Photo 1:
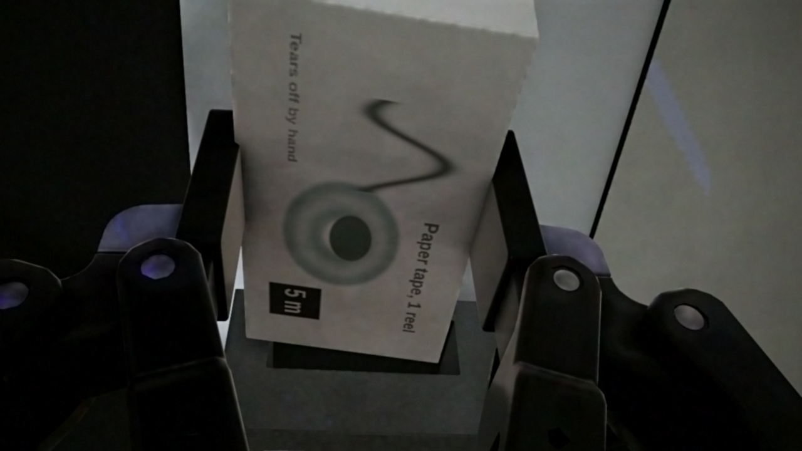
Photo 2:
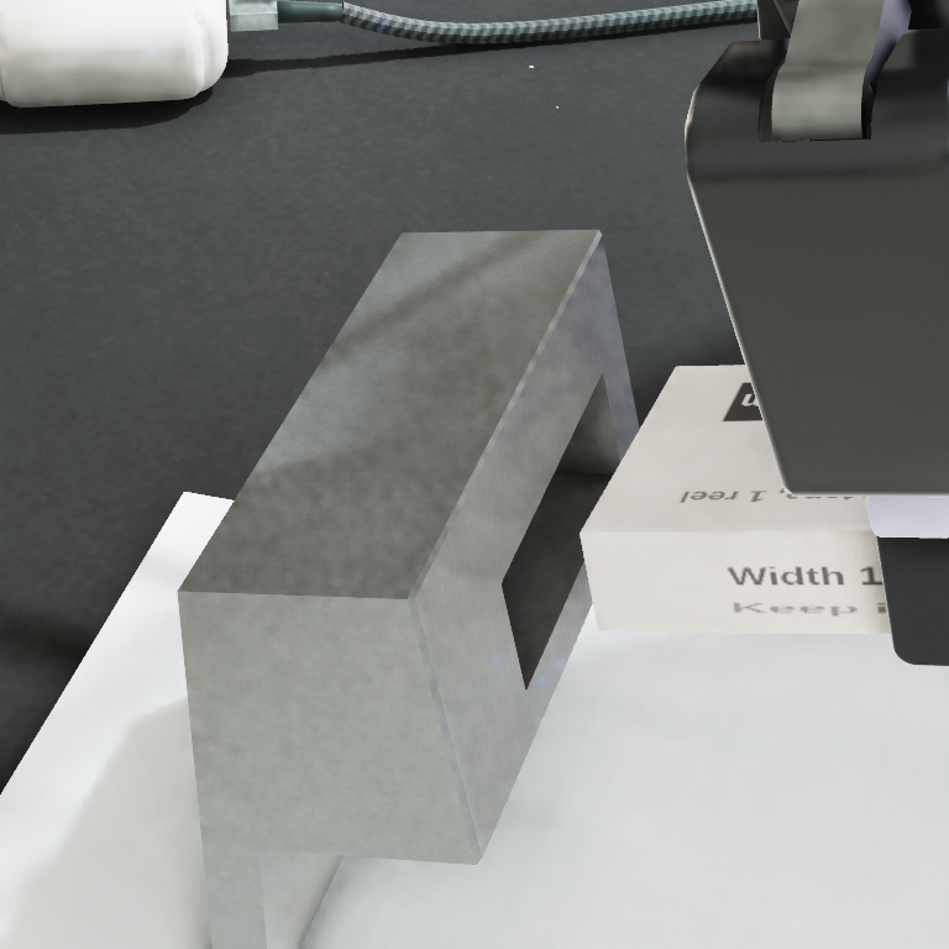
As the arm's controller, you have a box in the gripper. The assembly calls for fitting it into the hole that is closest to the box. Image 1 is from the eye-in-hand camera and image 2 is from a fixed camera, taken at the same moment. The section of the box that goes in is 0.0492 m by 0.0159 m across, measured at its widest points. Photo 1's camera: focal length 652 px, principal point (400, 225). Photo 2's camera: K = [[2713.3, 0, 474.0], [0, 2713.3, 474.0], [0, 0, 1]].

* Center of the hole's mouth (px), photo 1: (365, 342)
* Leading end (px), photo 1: (346, 326)
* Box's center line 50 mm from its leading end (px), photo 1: (365, 185)
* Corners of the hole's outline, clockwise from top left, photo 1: (272, 311), (454, 320), (461, 375), (265, 367)
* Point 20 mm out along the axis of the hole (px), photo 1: (372, 296)
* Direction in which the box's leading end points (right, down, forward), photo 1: [-0.14, 0.70, 0.70]
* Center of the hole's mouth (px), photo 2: (565, 525)
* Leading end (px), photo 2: (637, 493)
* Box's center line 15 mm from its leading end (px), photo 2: (738, 492)
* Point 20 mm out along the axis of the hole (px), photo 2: (700, 528)
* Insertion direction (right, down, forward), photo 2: [-0.93, -0.02, 0.35]
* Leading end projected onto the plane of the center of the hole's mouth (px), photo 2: (574, 492)
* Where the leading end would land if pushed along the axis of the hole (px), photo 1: (344, 347)
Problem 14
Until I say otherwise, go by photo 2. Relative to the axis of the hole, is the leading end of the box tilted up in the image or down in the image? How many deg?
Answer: Down, 1.2 degrees
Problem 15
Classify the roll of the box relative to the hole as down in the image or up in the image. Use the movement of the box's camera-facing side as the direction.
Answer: Up
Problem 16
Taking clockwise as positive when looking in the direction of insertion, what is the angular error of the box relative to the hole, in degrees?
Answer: 5.8°
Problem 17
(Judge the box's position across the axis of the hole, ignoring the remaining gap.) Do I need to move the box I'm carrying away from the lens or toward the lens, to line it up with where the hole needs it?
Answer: I need to move it toward the lens.
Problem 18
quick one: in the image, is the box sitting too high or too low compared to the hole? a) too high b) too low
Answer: a
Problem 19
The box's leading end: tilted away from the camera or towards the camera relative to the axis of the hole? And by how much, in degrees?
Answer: Away, 1.0 degrees
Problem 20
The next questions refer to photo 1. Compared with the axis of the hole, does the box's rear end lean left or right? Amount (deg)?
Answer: Right, 0.3 degrees
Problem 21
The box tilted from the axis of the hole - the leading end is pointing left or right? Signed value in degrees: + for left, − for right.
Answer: 0.3
